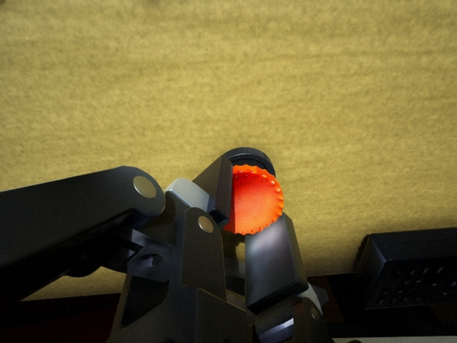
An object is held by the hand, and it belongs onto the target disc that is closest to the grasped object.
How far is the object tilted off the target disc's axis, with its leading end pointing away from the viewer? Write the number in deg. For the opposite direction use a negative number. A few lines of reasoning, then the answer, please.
If it were straight, the object would be seen about 41° from end-on
It's seen about 33° from end-on
Its rear end leans 41 - 33 = 8° toward the viewer, so its leading end points away from the viewer
=> 8

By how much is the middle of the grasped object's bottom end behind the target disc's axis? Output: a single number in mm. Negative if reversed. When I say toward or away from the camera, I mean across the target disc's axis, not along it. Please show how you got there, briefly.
Leading end at (244, 197), target disc at (244, 180)
Gap along the axis ≈ 19.8 mm
Pushed straight on, it lands at (240, 170)
Its miss has a component of 10.6 px toward the viewer
Scale that way ≈ 1.62 px/mm
Offset = 10.6 / 1.62 = 6.5 mm
=> -6.5

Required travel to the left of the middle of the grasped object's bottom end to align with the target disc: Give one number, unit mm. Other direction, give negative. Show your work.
Leading end at (244, 197), target disc at (244, 180)
Gap along the axis ≈ 19.8 mm
Pushed straight on, it lands at (240, 170)
Its miss has a component of 2.0 px to the left
Scale that way ≈ 2.02 px/mm
Offset = 2.0 / 2.02 = 1.0 mm
=> -1.0

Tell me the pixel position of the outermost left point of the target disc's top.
(212, 186)

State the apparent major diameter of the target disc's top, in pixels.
64

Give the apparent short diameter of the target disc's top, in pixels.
51

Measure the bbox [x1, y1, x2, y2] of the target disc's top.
[212, 153, 275, 204]

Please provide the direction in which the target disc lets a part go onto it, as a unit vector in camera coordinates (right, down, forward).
[-0.06, -0.57, 0.82]

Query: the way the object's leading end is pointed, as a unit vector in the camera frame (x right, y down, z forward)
[0.06, -0.47, 0.88]

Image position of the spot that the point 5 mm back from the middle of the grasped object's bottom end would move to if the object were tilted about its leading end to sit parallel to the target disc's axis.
(246, 204)

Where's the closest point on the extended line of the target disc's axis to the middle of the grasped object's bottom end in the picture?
(249, 207)
